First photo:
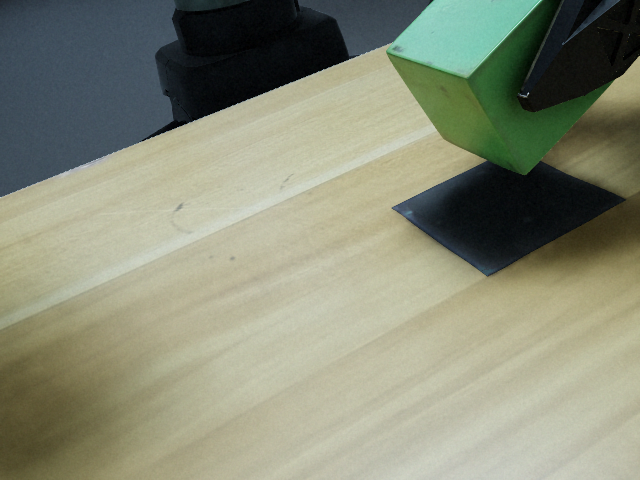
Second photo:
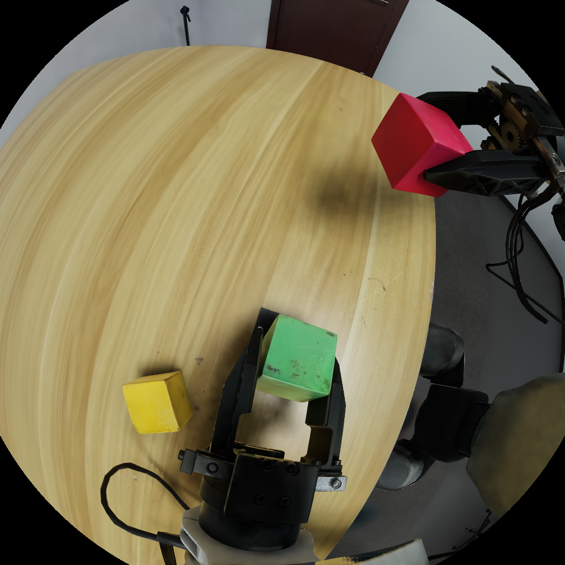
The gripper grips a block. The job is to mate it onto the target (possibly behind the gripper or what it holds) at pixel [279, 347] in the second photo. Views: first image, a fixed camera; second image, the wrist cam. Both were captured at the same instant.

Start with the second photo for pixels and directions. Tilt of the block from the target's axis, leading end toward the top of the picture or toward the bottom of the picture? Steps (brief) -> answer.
Leading end at [282, 370]
30 mm back along its center line: [298, 357]
If it were straight, that would be at [289, 378]
The difference has a component of 19.4 px toward the top of the picture
At about 1.66 px/mm, that's 19.4 / 1.66 = 11.7 mm
Its back end leans asin(11.7 / 30) = 23° that way, so its leading end points toward the bottom of the picture
Answer: down
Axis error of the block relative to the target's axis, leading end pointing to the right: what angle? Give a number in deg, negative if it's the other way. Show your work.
Leading end at [282, 370]
30 mm back along its center line: [298, 357]
If it were straight, that would be at [289, 378]
The difference has a component of 9.9 px to the right
At about 1.7 px/mm, that's 9.9 / 1.7 = 5.8 mm
Its back end leans asin(5.8 / 30) = 11° that way, so its leading end points to the left
Answer: -11
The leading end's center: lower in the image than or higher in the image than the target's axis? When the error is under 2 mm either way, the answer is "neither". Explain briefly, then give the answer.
Leading end at [282, 370], target at [279, 347]
Gap along the axis ≈ 25.5 mm
Pushed straight on, it lands at [278, 364]
Its miss has a component of 17.3 px toward the bottom of the picture
Scale that way ≈ 1.2 px/mm
Offset = 17.3 / 1.2 = 14.4 mm
Answer: lower
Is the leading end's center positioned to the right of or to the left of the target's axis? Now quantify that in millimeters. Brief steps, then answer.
Leading end at [282, 370], target at [279, 347]
Gap along the axis ≈ 25.5 mm
Pushed straight on, it lands at [278, 364]
Its miss has a component of 0.5 px to the left
Scale that way ≈ 1.22 px/mm
Offset = 0.5 / 1.22 = 0.4 mm
Answer: 0.4 mm left
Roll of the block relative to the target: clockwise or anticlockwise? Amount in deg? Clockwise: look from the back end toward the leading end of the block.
1° clockwise
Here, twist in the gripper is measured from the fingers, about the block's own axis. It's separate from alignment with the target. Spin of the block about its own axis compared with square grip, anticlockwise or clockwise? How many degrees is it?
3° clockwise
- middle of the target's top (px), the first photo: [502, 204]
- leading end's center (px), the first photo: [524, 112]
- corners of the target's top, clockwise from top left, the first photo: [387, 208], [512, 147], [627, 199], [489, 277]
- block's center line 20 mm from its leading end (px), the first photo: [498, 64]
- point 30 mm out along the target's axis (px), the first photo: [498, 118]
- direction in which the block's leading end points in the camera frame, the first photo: [0.56, 0.58, 0.60]
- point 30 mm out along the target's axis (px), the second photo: [283, 350]
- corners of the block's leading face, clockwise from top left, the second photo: [263, 336], [312, 353], [302, 403], [247, 387]
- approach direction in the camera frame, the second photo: [-0.12, 0.22, 0.97]
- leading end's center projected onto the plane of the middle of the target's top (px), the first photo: [526, 182]
